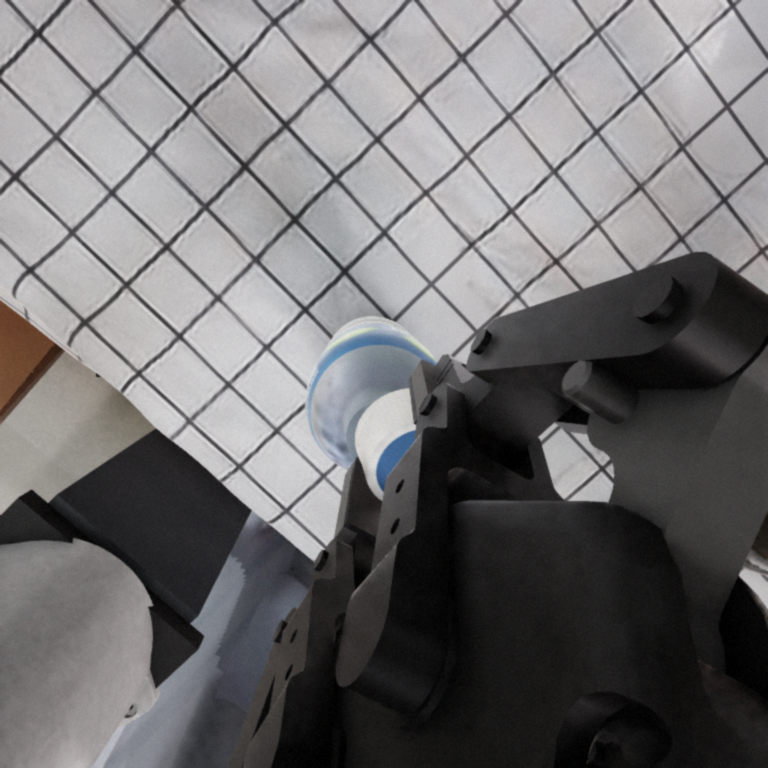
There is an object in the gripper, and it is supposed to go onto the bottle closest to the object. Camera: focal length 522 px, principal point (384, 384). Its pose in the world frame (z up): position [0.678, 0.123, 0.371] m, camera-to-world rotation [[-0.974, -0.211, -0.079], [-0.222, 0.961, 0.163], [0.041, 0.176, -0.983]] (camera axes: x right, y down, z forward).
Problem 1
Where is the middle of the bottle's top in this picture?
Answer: (382, 437)
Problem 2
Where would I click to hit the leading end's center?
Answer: (406, 434)
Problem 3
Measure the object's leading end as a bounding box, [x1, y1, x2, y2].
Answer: [355, 387, 455, 476]
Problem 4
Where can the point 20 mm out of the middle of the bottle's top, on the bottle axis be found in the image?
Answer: (385, 455)
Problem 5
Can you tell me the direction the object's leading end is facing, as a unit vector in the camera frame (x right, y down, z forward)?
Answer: [-0.20, -0.45, 0.87]
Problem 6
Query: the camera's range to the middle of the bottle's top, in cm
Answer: 17.9 cm
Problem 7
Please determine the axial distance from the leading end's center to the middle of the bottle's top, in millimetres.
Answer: 20.9
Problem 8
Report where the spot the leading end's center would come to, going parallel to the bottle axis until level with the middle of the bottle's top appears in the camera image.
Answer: (401, 417)
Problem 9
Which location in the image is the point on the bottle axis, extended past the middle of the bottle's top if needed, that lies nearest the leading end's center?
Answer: (385, 456)
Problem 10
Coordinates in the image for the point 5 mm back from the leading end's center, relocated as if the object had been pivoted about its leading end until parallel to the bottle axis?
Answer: (407, 438)
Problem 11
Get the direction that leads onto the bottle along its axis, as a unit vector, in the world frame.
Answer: [0.00, 0.00, -1.00]
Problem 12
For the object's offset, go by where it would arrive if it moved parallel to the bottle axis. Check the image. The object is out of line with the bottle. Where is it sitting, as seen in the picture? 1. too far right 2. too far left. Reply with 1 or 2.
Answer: 1
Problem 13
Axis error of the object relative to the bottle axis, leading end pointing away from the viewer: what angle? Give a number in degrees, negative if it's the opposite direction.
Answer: -18.3
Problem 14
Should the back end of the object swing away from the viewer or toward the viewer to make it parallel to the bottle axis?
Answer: Toward
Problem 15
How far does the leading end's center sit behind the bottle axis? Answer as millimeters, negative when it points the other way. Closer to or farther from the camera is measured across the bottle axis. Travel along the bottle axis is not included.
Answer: -5.6
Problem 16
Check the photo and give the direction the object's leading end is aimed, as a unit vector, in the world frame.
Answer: [0.22, -0.24, -0.95]
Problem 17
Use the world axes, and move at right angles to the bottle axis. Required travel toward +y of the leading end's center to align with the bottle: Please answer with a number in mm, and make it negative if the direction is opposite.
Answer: 8.3
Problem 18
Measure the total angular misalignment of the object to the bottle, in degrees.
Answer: 19.0
